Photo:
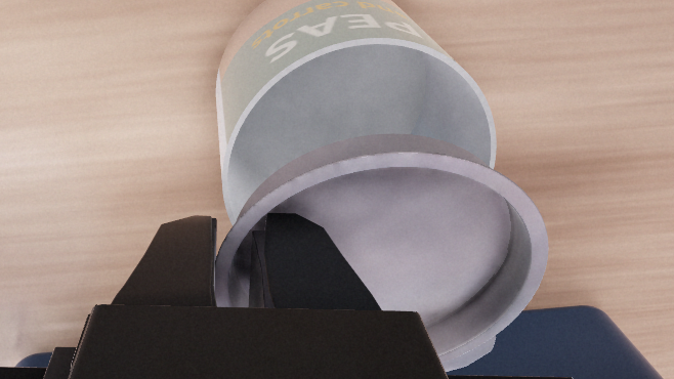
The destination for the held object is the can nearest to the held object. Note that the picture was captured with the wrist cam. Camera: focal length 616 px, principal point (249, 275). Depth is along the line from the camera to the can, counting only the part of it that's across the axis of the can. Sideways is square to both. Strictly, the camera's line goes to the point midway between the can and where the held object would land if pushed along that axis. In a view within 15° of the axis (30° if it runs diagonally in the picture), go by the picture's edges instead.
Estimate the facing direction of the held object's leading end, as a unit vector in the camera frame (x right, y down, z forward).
[-0.01, -0.73, 0.68]
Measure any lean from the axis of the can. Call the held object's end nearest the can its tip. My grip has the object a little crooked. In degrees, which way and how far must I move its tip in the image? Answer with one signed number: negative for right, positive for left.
7°
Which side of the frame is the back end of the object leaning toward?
Left
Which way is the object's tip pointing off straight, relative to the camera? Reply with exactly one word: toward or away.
toward
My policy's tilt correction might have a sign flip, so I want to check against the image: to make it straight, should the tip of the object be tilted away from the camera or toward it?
The tip should be tilted away from the camera.
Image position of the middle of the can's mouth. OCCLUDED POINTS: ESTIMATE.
(359, 179)
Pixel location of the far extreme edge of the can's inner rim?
(397, 272)
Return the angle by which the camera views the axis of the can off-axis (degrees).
31
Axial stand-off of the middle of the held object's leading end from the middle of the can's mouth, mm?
17.7 mm
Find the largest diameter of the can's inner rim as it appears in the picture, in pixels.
273
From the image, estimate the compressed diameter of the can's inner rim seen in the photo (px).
228
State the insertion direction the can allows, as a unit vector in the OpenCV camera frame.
[-0.07, -0.60, 0.80]
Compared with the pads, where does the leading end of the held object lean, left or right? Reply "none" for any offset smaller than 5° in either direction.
none
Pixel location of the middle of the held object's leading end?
(368, 251)
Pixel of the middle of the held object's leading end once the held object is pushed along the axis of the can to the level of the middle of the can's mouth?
(351, 208)
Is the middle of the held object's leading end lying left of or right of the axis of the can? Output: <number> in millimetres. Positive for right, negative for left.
-4.1
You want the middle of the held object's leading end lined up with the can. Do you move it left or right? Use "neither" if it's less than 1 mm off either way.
Right
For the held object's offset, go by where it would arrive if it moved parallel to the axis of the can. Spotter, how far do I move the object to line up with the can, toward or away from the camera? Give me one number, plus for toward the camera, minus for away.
+6.8 mm
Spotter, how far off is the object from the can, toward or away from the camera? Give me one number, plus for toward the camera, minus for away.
-6.8 mm
